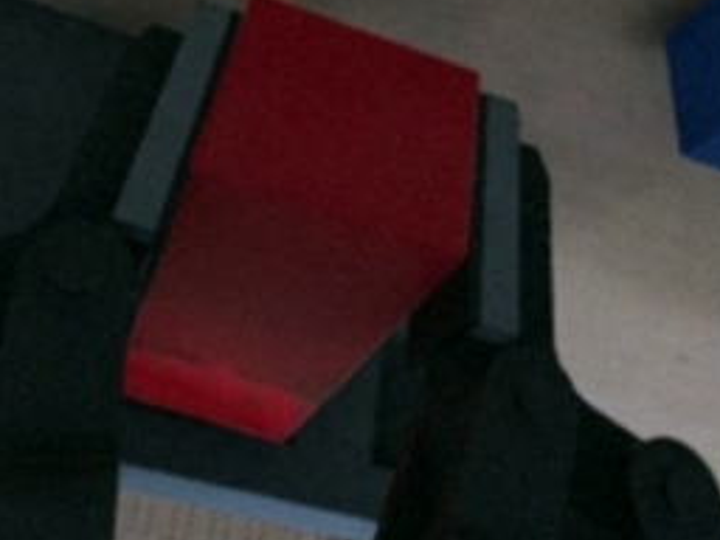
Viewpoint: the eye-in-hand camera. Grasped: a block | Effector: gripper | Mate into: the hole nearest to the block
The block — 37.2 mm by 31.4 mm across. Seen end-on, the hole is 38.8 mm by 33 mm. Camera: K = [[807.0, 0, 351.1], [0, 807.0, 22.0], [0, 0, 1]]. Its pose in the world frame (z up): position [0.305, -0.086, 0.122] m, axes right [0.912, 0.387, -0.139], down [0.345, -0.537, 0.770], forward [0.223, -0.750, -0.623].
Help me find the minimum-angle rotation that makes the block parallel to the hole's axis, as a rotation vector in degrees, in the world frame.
[5, 0, -5]
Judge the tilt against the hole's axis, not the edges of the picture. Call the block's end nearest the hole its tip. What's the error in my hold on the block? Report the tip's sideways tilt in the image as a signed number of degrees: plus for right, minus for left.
4°
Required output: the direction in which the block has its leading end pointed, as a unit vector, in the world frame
[0.09, -0.99, 0.08]
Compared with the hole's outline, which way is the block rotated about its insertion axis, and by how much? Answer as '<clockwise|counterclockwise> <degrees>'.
clockwise 3
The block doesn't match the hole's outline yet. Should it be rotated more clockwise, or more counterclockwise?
It should be rotated more counterclockwise.
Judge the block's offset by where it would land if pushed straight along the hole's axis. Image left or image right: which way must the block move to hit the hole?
Image right
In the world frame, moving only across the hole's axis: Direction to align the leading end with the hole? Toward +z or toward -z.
-z
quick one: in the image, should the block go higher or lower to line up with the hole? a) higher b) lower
a
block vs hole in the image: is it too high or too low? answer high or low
low
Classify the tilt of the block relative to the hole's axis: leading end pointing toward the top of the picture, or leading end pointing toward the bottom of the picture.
down
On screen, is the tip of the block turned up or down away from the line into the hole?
down
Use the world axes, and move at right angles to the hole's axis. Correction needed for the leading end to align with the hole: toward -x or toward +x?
+x
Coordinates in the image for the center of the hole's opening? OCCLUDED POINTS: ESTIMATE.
(226, 344)
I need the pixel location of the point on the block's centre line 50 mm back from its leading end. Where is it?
(276, 247)
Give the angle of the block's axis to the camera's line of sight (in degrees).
21 deg
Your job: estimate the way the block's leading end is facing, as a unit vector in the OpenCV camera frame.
[-0.31, 0.63, 0.71]
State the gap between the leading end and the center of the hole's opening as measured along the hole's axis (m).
0.0025 m
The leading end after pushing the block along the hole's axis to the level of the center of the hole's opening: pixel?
(216, 348)
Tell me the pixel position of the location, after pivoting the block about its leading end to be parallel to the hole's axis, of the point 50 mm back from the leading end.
(296, 276)
